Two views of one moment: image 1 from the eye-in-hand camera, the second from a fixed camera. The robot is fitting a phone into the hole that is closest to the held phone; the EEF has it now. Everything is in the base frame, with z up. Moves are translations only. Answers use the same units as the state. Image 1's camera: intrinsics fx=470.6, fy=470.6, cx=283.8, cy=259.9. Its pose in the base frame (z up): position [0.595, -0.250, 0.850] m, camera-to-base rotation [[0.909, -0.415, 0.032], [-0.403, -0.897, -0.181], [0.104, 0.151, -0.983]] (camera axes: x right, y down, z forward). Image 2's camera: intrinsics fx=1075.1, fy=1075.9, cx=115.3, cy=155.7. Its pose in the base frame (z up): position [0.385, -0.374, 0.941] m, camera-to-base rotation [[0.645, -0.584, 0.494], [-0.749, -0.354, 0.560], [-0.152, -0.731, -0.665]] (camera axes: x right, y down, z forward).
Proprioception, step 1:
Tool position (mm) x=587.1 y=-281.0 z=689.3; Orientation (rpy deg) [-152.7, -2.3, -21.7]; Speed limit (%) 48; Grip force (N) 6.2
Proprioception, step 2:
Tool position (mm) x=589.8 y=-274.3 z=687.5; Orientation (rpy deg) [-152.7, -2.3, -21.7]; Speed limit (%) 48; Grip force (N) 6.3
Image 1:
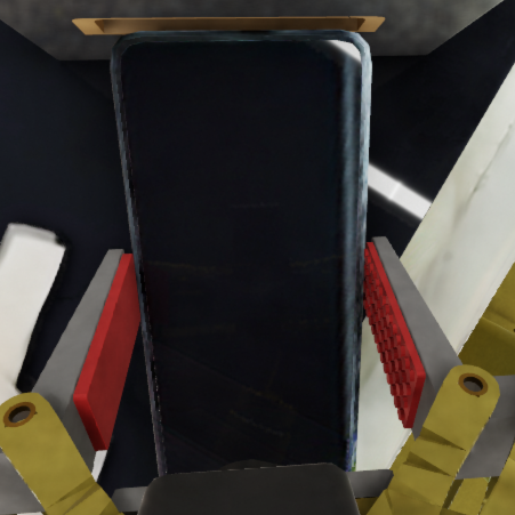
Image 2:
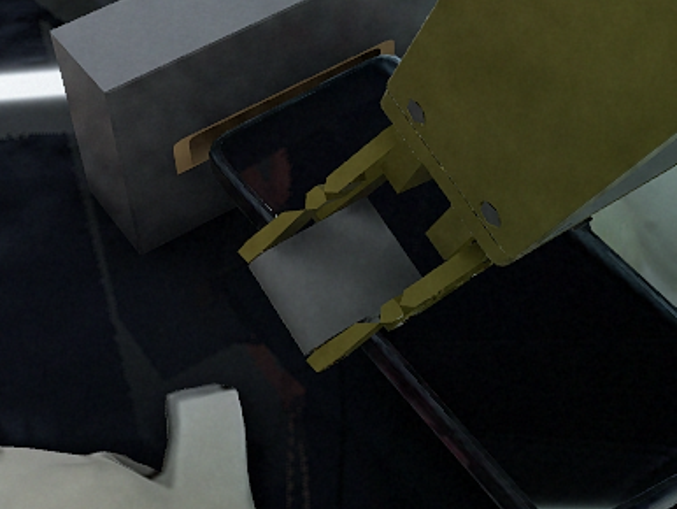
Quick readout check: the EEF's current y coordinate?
-274.3 mm
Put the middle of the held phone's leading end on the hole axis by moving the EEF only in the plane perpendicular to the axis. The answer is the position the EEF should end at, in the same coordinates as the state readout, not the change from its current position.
x=587.8 y=-273.5 z=687.3
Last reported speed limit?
48%
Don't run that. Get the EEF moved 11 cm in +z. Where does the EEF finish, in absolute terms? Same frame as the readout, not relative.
x=589.8 y=-274.3 z=797.5
